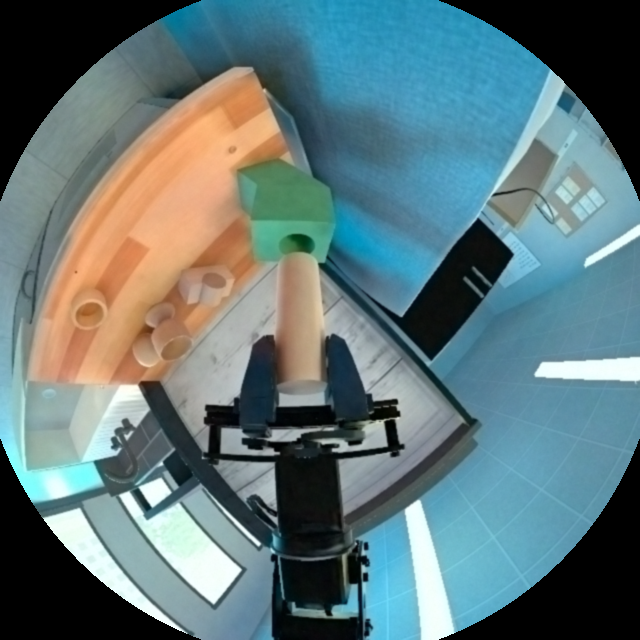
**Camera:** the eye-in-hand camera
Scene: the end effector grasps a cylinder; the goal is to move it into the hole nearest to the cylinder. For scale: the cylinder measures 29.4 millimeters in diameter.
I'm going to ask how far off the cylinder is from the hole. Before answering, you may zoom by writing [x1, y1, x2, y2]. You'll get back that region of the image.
[150, 150, 400, 400]
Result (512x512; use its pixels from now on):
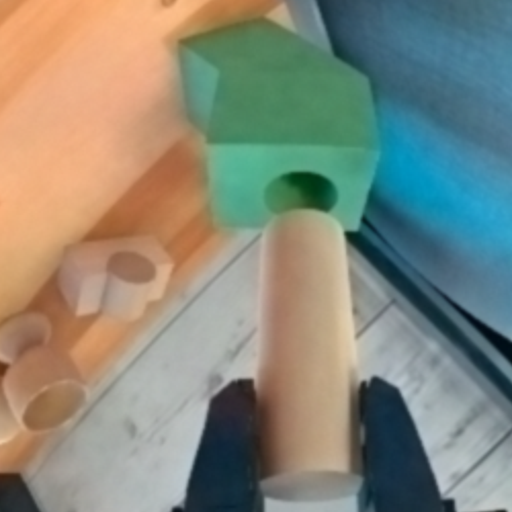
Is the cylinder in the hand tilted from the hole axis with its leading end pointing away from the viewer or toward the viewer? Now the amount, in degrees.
away, 9 degrees
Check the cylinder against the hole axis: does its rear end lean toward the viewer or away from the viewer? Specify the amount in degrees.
toward, 9 degrees
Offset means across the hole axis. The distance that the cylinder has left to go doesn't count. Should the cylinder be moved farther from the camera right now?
Yes
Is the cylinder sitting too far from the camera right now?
No
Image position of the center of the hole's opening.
(300, 197)
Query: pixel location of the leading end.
(303, 239)
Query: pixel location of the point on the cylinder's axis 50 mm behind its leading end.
(306, 359)
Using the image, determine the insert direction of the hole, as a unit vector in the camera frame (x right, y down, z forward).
[-0.07, -0.92, 0.39]
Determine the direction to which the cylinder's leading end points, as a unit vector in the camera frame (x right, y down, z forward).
[-0.08, -0.84, 0.54]
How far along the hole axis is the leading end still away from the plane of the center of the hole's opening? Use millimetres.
27 mm
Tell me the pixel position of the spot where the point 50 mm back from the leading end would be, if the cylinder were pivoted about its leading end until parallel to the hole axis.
(307, 371)
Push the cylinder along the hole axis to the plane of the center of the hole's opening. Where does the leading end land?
(302, 183)
